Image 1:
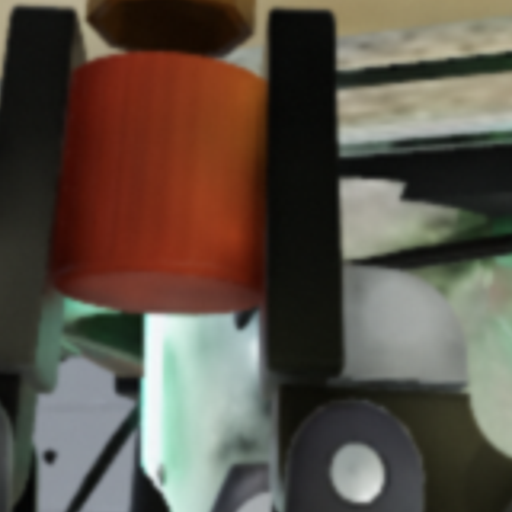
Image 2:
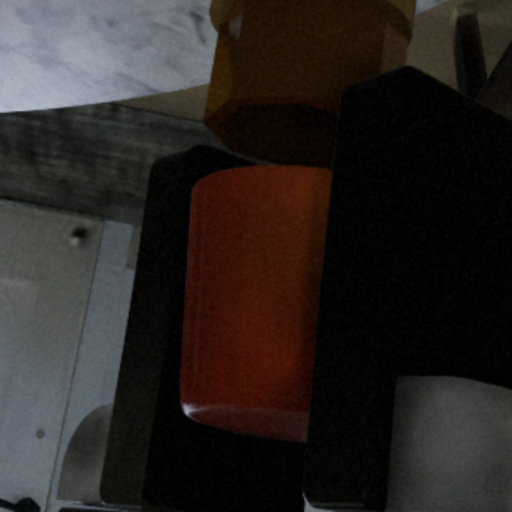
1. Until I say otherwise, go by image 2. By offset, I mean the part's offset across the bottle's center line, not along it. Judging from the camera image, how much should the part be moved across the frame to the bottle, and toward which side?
2.1 mm toward the left
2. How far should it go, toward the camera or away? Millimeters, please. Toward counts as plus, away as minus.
+0.9 mm
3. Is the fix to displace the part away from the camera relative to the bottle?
No
